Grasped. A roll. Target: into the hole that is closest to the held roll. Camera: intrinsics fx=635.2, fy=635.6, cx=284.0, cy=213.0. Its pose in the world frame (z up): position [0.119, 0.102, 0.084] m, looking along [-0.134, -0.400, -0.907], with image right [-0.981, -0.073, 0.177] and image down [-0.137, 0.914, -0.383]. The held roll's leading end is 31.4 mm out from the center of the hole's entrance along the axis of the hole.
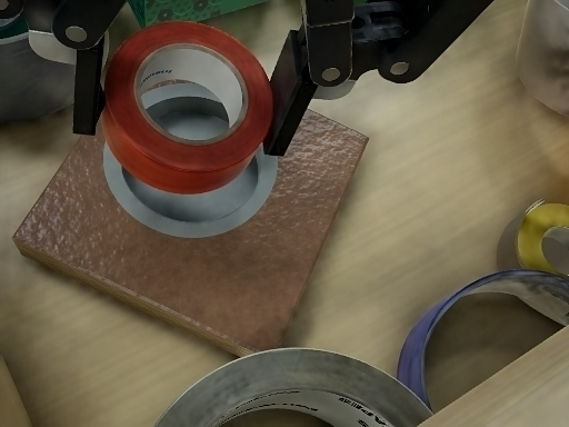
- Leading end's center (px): [182, 121]
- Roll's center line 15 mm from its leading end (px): [190, 99]
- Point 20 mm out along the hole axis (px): [195, 130]
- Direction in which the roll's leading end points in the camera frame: [-0.30, 0.34, 0.89]
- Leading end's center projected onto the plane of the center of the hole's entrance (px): [180, 163]
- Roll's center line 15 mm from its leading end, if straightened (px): [184, 97]
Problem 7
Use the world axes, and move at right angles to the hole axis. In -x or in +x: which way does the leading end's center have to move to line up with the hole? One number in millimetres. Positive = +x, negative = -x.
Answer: -4
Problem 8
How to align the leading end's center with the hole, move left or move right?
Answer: Right
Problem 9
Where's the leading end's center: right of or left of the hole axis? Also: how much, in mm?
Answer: Left, 5 mm
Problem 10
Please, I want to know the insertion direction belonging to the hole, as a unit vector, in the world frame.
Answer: [0.00, 0.00, -1.00]
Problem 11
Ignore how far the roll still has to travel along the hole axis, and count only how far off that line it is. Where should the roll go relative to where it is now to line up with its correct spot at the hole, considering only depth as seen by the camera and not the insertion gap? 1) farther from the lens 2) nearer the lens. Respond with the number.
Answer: 1
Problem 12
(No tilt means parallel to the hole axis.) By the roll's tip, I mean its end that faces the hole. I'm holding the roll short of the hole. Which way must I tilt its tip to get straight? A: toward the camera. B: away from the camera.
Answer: A
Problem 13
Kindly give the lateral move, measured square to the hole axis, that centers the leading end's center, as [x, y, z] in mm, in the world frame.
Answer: [-4.3, -3.8, 0.0]
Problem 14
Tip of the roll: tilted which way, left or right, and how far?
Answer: 7.4° to the left
